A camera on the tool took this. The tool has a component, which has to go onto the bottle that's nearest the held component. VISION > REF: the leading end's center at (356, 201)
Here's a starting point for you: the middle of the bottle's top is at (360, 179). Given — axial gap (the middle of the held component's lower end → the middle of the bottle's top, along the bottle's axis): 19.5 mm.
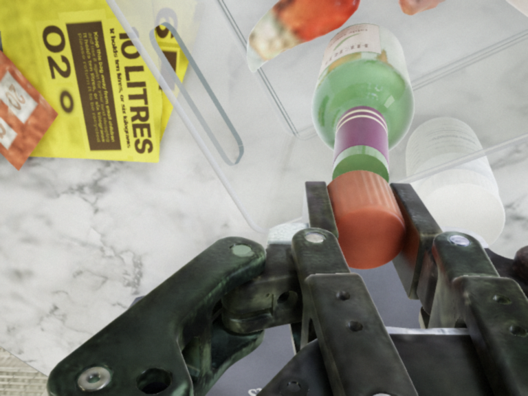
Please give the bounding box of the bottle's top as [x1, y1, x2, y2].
[332, 154, 388, 203]

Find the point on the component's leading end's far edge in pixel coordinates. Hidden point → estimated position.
(355, 230)

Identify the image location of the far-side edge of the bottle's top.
(359, 203)

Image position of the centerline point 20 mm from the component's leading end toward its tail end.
(366, 236)

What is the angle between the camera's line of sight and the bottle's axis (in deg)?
27°

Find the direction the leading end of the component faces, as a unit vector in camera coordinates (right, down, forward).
[0.01, -0.52, 0.85]

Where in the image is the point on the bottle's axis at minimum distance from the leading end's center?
(359, 206)

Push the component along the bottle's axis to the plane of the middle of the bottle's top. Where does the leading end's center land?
(357, 174)

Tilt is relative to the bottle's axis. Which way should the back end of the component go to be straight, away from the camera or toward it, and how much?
Toward the camera, 2 degrees.

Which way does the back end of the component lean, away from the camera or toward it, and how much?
Away from the camera, 2 degrees.

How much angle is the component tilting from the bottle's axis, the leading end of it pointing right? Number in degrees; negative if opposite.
-9

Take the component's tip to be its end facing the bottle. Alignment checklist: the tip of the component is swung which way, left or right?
left

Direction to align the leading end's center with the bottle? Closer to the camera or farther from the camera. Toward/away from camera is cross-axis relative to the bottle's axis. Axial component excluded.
farther

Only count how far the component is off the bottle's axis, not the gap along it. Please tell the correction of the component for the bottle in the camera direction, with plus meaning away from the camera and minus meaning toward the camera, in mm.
+1.8 mm

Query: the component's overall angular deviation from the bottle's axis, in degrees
10°

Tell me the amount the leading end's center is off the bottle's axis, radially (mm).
2.1 mm
